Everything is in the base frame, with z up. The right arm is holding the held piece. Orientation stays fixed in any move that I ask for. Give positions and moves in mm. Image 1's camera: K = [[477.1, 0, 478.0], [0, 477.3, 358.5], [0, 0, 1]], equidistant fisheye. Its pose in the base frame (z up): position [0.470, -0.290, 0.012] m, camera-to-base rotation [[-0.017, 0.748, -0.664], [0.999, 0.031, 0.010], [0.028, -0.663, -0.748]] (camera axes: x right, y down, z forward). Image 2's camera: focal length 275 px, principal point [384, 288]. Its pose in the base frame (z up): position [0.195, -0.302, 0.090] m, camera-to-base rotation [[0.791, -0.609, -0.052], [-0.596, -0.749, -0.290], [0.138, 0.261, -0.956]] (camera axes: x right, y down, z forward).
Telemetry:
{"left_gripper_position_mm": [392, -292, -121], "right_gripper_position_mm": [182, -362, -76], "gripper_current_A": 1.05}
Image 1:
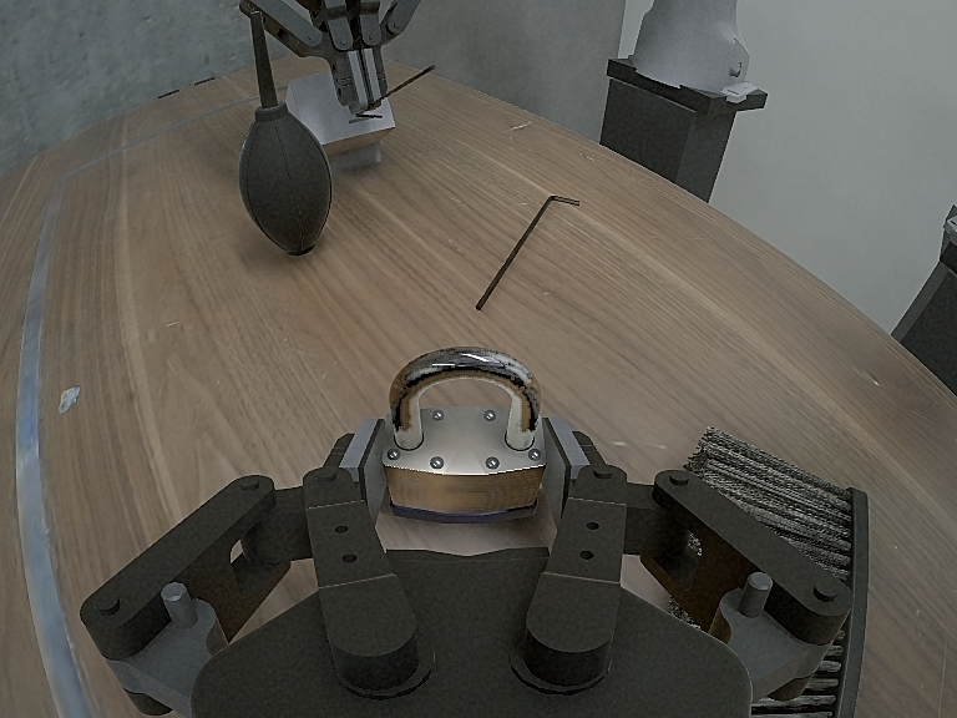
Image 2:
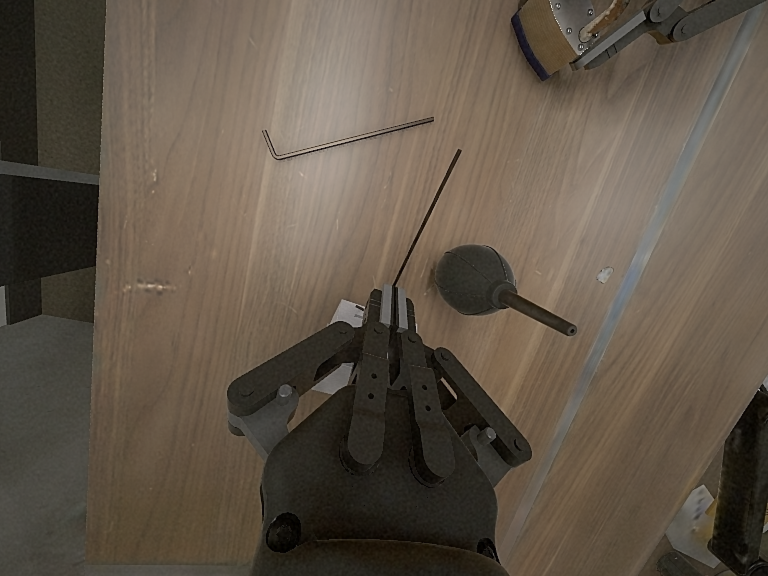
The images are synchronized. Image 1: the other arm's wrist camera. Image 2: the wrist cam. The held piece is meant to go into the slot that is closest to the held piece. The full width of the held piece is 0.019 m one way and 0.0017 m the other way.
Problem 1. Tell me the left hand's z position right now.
-121

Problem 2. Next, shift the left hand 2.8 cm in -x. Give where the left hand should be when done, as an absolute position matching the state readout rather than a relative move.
[364, -292, -121]
